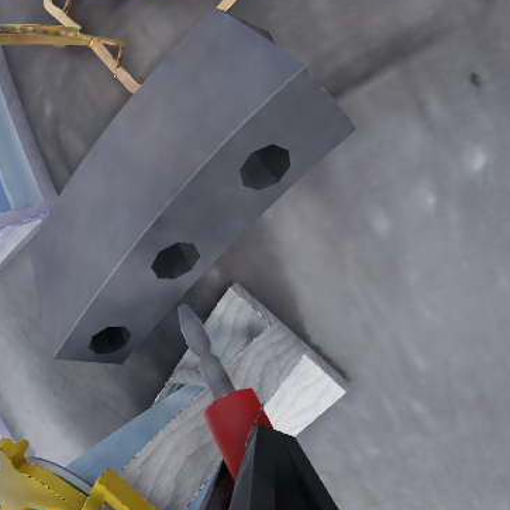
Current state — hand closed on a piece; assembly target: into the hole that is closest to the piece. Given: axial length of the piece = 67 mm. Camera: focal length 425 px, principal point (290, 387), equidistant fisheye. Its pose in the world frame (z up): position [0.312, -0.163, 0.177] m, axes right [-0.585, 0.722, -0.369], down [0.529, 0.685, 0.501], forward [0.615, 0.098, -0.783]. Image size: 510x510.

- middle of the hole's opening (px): (176, 261)
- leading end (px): (181, 306)
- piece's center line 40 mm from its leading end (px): (242, 430)
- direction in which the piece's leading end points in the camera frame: [-0.47, -0.83, 0.29]
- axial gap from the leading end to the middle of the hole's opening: 18.4 mm
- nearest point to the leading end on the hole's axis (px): (197, 304)
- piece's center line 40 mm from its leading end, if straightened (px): (242, 429)
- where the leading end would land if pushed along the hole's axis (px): (161, 262)
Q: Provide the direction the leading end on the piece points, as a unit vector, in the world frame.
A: [0.01, -0.88, -0.47]
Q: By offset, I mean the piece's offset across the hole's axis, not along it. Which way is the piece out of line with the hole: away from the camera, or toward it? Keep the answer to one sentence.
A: It is out of line toward the camera.
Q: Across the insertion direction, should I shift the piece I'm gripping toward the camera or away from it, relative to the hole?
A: I should shift it away from the camera.
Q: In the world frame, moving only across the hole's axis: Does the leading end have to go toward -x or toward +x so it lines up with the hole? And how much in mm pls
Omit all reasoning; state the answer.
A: -x, 0.9 mm
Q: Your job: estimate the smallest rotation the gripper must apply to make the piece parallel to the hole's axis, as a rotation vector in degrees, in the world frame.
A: [1, 0, 1]
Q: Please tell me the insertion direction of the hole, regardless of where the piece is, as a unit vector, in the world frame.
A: [0.03, -0.88, -0.48]
